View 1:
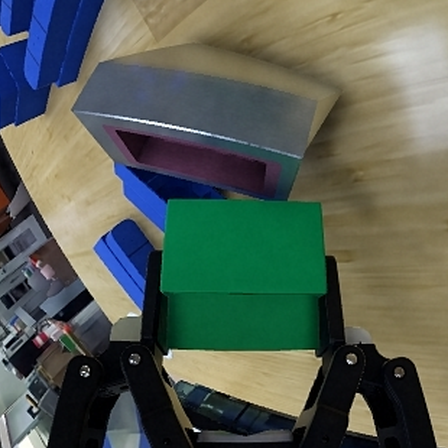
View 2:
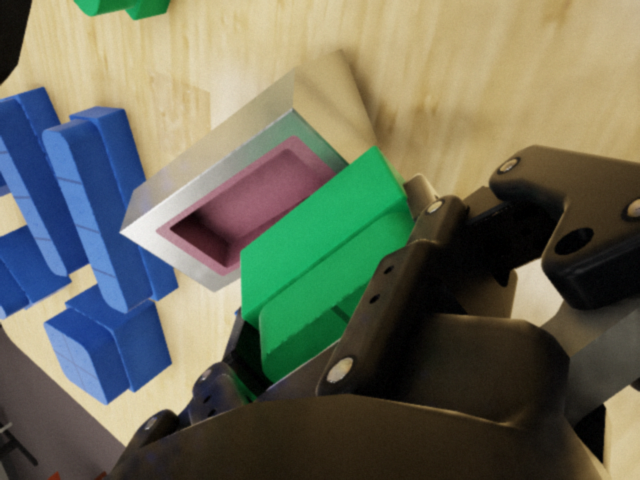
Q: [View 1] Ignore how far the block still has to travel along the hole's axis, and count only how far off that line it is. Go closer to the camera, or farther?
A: Closer.
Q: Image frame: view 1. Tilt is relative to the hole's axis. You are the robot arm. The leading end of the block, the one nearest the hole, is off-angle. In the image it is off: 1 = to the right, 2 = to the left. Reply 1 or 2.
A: 2
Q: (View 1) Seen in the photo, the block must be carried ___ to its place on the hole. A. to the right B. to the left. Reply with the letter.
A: B
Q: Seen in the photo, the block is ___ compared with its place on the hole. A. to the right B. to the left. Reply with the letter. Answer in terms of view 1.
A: A
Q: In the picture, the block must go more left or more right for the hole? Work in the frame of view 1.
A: More left
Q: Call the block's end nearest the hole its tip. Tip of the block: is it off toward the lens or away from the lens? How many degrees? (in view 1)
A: Away from the lens, 10.3°
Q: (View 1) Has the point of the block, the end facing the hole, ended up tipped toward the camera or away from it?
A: Away from it
